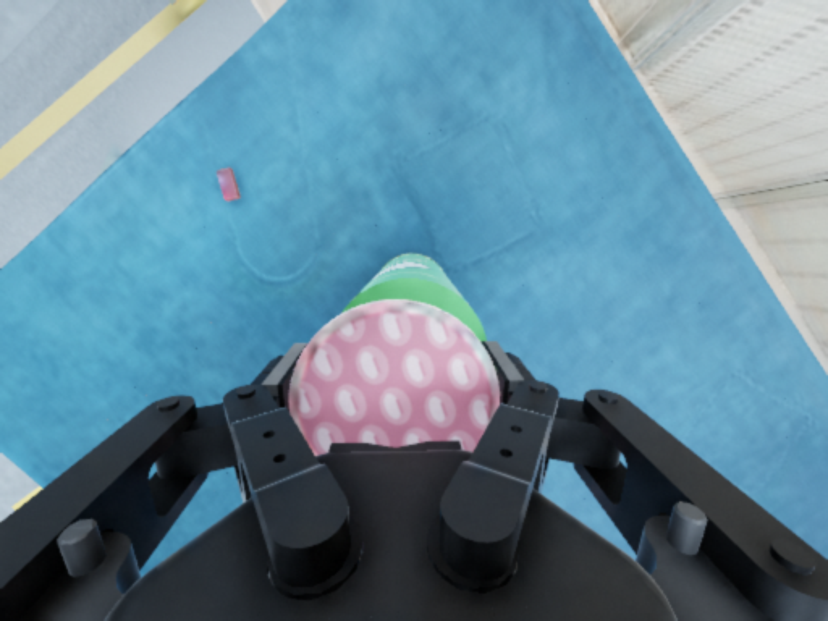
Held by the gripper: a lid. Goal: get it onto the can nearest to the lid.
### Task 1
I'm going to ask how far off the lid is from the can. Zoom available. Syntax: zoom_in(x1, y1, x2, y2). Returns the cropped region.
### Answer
zoom_in(170, 240, 550, 620)
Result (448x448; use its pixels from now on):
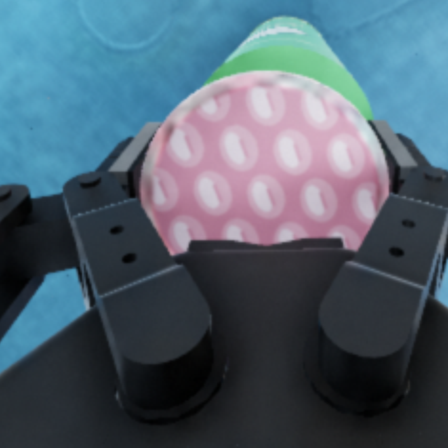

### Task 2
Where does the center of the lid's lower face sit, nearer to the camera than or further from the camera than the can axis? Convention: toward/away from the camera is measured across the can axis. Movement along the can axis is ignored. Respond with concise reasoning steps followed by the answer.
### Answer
Leading end at x=266, y=190, can at x=281, y=140
Gap along the axis ≈ 32.2 mm
Pushed straight on, it lands at x=269, y=153
Its miss has a component of 14.1 px further from the camera
Scale that way ≈ 2.65 px/mm
Offset = 14.1 / 2.65 = 5.3 mm
=> Further

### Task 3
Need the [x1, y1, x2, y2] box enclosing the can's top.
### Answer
[186, 45, 375, 228]

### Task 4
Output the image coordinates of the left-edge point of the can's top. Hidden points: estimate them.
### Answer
x=185, y=136

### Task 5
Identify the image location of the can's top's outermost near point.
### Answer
x=285, y=44

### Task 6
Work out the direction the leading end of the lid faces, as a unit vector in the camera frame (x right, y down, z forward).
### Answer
[-0.04, -0.16, 0.99]

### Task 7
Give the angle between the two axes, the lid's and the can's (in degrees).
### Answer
2 deg
